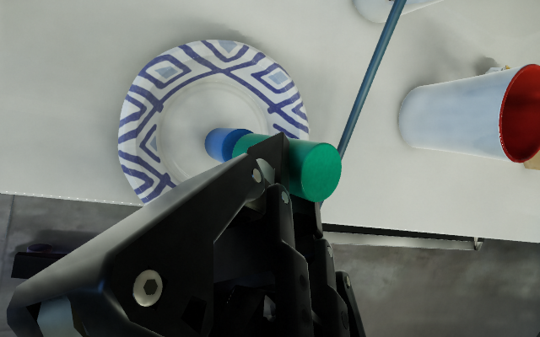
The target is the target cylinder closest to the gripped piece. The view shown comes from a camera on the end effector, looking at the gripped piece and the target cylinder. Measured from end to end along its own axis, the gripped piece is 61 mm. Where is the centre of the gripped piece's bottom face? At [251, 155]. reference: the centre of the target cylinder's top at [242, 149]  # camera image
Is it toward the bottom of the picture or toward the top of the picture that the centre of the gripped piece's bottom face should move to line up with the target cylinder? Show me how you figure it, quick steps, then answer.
Leading end at [251, 155], target cylinder at [242, 149]
Gap along the axis ≈ 17.7 mm
Pushed straight on, it lands at [242, 152]
Its miss has a component of 3.0 px toward the bottom of the picture
Scale that way ≈ 1.44 px/mm
Offset = 3.0 / 1.44 = 2.1 mm
Answer: Up

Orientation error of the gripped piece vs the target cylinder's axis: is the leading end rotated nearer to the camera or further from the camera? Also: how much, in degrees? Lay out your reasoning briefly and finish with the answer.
If it were straight, the gripped piece would be seen about 21° from end-on
It's seen about 35° from end-on
Its rear end leans 35 - 21 = 14° further from the camera, so its leading end points nearer to the camera
Answer: 14° nearer

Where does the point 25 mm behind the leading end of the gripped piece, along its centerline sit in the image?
[275, 161]

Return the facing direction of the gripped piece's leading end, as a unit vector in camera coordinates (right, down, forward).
[-0.61, -0.17, 0.78]

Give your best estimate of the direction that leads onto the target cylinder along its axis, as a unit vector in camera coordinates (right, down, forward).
[-0.41, -0.14, 0.90]

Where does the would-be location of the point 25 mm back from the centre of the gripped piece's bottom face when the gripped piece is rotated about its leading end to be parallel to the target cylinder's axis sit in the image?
[266, 159]
